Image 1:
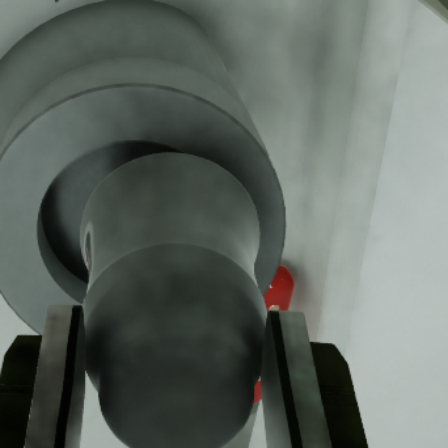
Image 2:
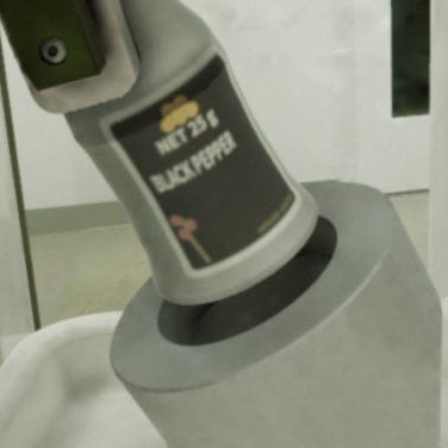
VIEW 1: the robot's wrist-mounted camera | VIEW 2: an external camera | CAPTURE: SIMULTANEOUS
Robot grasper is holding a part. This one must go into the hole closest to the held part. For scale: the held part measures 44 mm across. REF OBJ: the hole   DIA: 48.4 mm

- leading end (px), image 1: (169, 234)
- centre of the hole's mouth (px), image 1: (134, 232)
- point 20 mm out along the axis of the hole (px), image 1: (134, 267)
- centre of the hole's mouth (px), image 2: (244, 276)
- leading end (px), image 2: (236, 247)
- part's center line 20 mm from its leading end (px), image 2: (198, 181)
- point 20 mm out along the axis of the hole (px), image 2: (202, 209)
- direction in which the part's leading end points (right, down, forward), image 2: [0.46, 0.76, 0.46]
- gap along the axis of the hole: 3.6 mm
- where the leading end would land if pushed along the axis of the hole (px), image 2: (243, 258)
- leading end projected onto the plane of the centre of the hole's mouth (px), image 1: (169, 228)
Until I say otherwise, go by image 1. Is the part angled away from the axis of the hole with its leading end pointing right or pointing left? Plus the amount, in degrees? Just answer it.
1 deg right
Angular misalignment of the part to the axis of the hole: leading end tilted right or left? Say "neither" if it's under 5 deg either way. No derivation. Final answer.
neither
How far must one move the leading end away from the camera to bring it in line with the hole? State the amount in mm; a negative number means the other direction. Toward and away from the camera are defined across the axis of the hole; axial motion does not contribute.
0.5
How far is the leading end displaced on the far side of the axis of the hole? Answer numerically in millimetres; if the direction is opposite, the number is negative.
-0.5
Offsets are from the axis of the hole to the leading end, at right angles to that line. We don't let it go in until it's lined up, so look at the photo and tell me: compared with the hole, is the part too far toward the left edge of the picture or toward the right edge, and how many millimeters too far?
Toward the right edge, 8.8 mm
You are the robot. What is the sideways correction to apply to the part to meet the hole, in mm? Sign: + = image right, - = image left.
-8.8 mm
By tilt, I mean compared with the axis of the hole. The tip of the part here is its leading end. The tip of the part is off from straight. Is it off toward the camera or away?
toward
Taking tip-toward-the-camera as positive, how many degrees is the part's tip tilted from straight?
2 degrees
